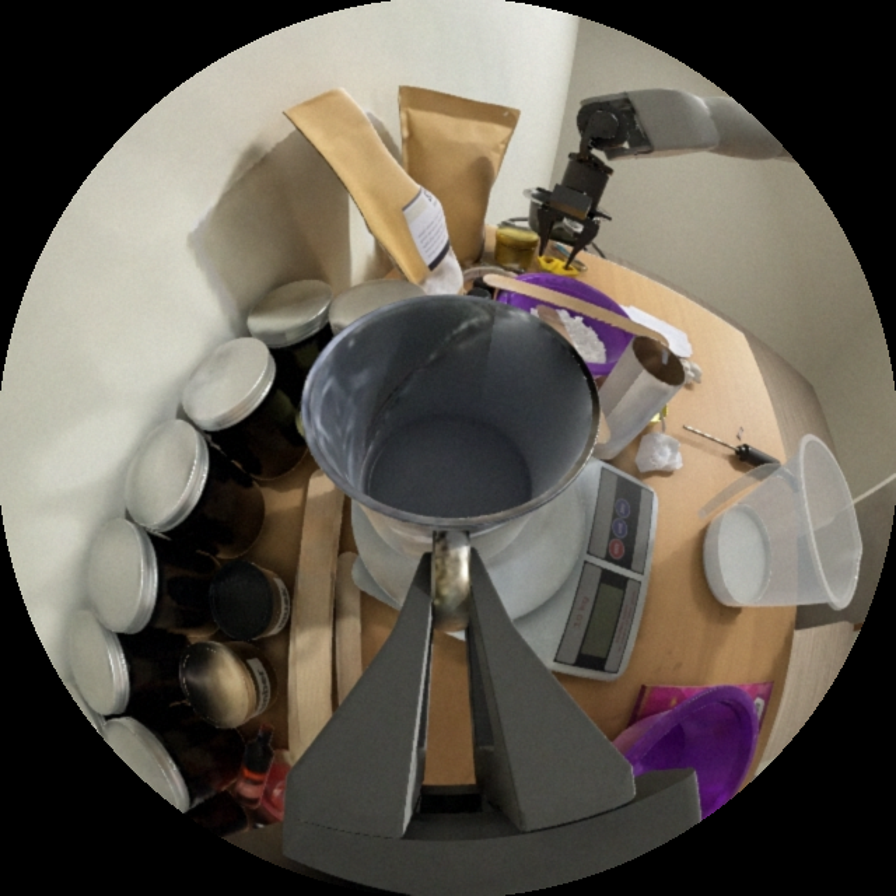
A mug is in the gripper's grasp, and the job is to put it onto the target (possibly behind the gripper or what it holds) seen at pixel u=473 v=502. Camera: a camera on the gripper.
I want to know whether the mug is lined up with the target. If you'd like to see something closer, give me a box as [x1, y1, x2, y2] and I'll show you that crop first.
[160, 300, 670, 810]
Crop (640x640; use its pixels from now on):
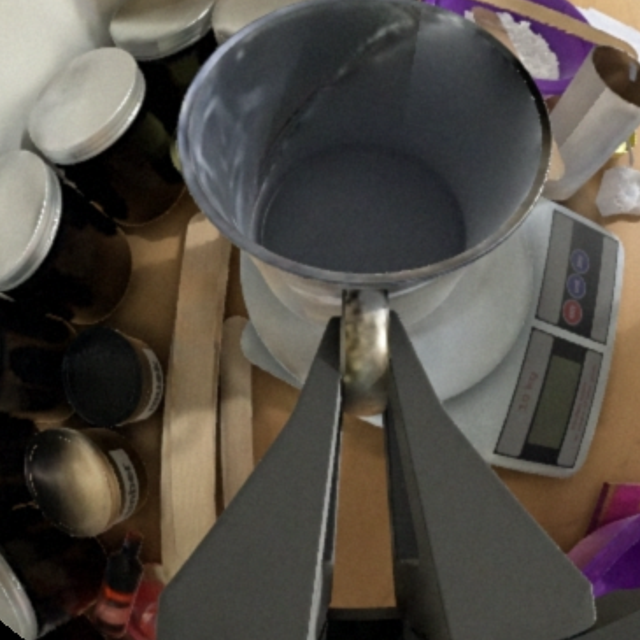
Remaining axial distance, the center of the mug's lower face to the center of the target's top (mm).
Hard to tell from this far: roughly 19 to 40 mm. A closer look would settle it.
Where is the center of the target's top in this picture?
(392, 253)
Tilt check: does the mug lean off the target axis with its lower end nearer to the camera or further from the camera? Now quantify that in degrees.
2 degrees nearer
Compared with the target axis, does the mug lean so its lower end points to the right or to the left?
right
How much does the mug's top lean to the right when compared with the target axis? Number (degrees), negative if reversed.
-2
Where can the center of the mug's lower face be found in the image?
(361, 232)
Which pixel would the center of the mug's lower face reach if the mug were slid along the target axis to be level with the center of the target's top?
(359, 252)
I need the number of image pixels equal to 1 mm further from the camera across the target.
1.9
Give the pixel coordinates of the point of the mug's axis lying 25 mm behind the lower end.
(362, 206)
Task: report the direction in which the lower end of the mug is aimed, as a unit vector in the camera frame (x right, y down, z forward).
[-0.01, 0.51, 0.86]
